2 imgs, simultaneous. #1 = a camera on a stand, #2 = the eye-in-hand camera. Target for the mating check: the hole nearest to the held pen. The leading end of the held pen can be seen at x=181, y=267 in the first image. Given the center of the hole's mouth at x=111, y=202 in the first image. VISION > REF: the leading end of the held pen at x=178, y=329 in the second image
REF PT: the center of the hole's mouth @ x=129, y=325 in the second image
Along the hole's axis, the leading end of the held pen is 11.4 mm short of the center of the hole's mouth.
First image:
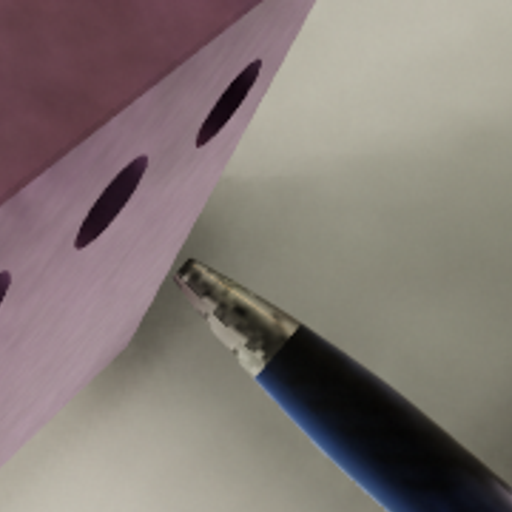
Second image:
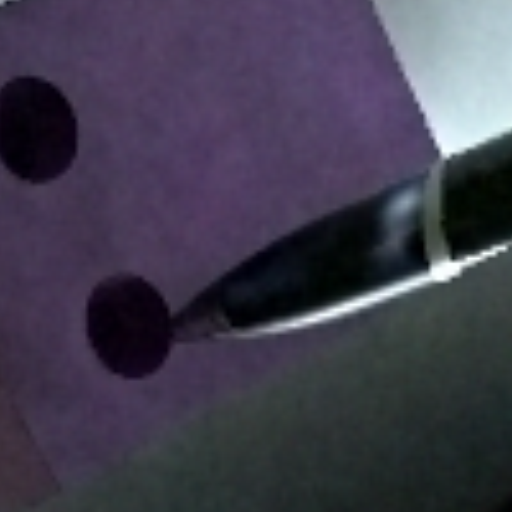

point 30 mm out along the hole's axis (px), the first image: x=314, y=364
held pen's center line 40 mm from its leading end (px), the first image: x=444, y=495
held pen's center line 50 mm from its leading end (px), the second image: x=455, y=218
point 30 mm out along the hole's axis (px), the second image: x=258, y=289
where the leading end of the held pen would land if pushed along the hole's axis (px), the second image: x=132, y=341
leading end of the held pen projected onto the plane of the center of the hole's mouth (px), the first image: x=104, y=206
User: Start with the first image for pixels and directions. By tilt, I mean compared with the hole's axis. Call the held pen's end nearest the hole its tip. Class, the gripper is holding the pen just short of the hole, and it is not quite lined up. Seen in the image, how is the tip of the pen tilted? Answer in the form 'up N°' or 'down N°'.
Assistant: up 2°
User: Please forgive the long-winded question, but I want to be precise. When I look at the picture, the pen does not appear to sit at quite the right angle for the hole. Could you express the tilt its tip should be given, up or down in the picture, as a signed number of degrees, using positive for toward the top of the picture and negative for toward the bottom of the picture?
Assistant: -2°
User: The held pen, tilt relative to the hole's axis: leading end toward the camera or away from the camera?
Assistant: toward
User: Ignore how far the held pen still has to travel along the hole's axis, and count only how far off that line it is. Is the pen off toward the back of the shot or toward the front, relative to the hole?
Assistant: Toward the front
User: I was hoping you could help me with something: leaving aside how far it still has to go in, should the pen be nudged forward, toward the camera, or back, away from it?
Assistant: back
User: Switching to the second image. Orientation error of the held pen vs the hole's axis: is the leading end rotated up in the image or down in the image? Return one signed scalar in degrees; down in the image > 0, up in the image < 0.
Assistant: 4
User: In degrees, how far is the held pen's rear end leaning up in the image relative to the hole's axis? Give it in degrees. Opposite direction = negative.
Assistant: 4
